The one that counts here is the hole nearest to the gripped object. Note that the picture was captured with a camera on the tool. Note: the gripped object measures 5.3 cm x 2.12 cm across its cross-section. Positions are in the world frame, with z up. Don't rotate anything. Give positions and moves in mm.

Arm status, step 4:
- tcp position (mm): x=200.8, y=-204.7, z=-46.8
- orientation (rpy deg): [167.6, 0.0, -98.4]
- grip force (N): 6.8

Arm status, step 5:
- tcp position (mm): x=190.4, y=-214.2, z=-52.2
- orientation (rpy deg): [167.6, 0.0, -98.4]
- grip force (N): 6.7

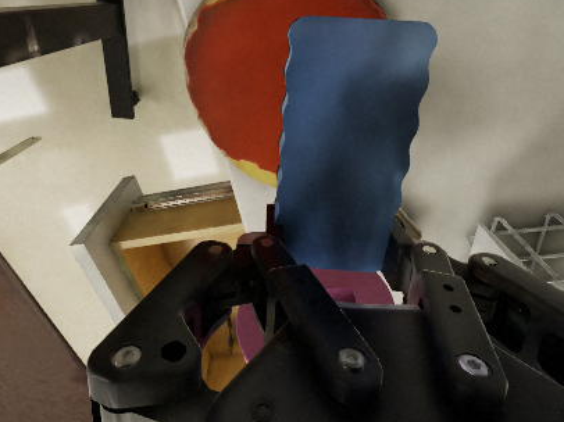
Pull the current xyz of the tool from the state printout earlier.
x=190.4, y=-214.2, z=-52.2
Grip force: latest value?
6.7 N
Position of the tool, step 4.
x=200.8, y=-204.7, z=-46.8
